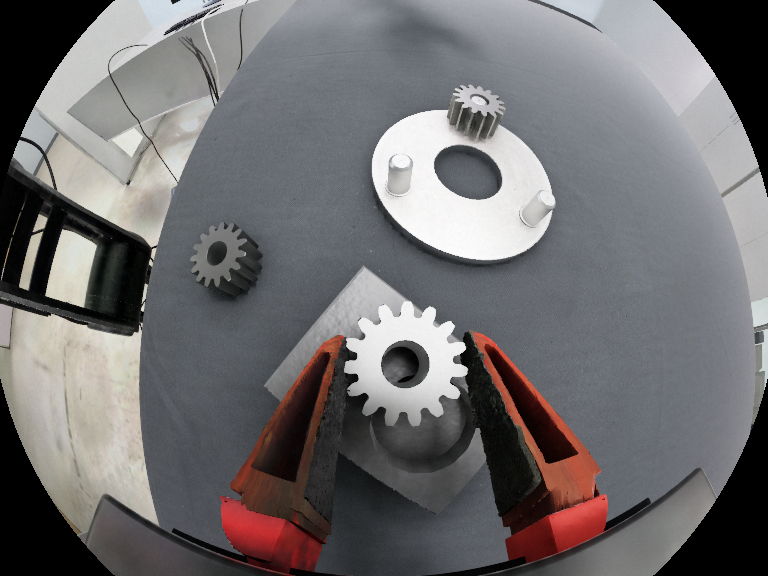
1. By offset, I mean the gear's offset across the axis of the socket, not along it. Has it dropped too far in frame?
No
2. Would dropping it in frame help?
Yes
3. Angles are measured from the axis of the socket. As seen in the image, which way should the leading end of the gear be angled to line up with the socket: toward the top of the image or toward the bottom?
top
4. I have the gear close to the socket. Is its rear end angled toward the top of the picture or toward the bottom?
Top
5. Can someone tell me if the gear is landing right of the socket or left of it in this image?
It's landing left of it.
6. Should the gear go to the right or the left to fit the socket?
It should go to the right.
